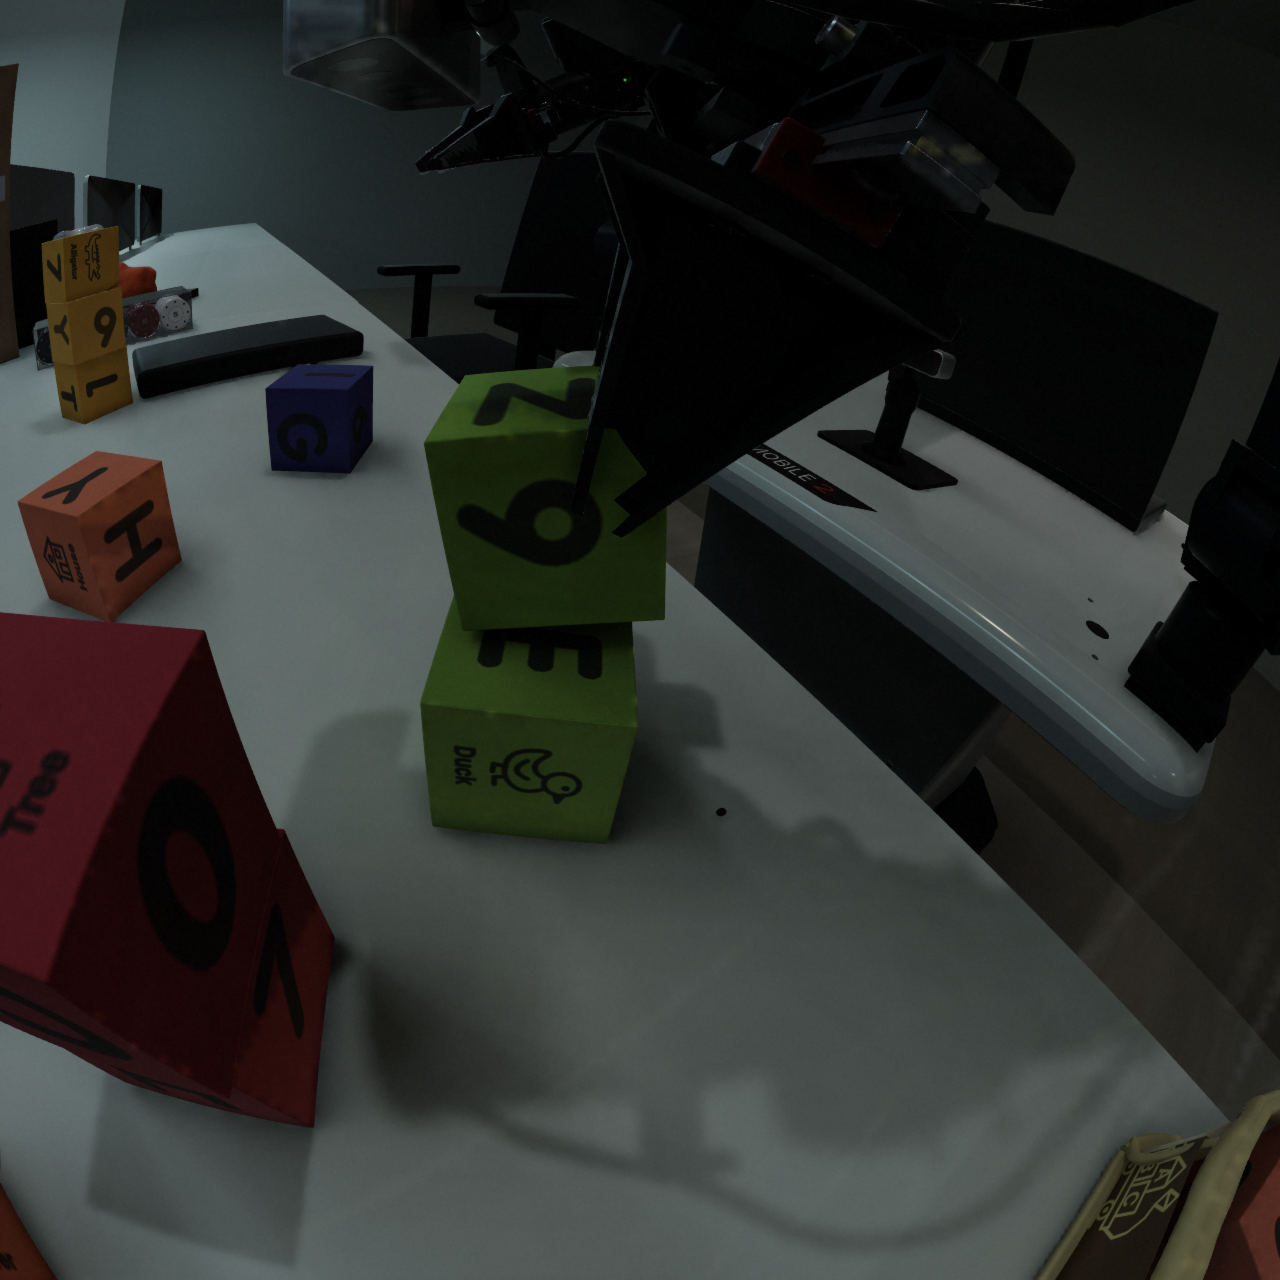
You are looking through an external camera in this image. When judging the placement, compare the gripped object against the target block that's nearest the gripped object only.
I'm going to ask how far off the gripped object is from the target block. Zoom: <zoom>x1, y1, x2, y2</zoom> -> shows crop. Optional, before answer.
<zoom>310, 440, 780, 910</zoom>
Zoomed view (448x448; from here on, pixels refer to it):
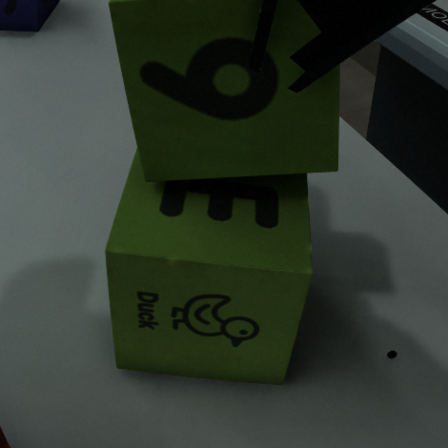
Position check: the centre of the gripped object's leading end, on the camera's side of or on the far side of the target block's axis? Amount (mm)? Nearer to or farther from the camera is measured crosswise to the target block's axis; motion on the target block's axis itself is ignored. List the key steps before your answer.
Lower end at (242, 123), target block at (216, 195)
Gap along the axis ≈ 8.7 mm
Pushed straight on, it lands at (239, 148)
Its miss has a component of 48.9 px away from the camera
Scale that way ≈ 2.17 px/mm
Offset = 48.9 / 2.17 = 22.5 mm
=> far side, 22.5 mm
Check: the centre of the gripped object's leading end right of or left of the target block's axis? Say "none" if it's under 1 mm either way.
right
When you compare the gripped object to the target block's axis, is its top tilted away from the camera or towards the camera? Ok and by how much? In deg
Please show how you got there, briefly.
If it were straight, the gripped object would be seen about 58° from end-on
It's seen about 57° from end-on
Its top leans 58 - 57 = 1° towards the camera, so its lower end points away from the camera
=> towards, 1°
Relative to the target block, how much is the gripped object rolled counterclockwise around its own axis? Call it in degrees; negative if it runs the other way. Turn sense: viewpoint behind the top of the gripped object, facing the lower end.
2
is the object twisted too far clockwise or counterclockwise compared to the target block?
counterclockwise
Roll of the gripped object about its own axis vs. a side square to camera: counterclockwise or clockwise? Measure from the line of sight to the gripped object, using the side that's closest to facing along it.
clockwise
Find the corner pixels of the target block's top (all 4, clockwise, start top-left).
(141, 131), (307, 152), (312, 274), (102, 249)
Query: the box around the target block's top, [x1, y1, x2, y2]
[102, 131, 312, 274]
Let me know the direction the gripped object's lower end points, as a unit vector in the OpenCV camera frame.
[0.01, 0.77, 0.64]
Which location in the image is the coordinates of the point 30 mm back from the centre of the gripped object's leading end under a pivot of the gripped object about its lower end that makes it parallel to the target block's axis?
(256, 27)
